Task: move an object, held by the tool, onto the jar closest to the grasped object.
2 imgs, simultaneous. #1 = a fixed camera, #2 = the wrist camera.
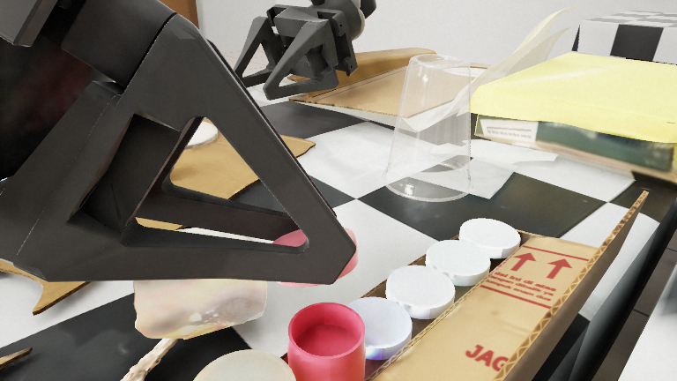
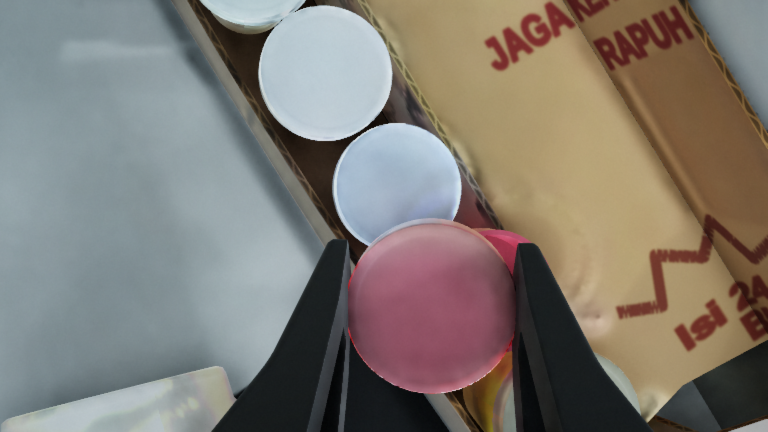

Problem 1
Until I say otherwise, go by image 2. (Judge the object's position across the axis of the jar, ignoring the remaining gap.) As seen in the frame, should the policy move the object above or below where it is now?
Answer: Above
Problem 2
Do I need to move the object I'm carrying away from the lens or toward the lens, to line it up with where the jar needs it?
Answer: I need to move it away from the lens.
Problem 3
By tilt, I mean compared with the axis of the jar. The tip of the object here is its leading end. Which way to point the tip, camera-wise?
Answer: Toward the camera.
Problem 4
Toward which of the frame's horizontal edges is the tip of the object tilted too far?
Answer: Toward the top edge
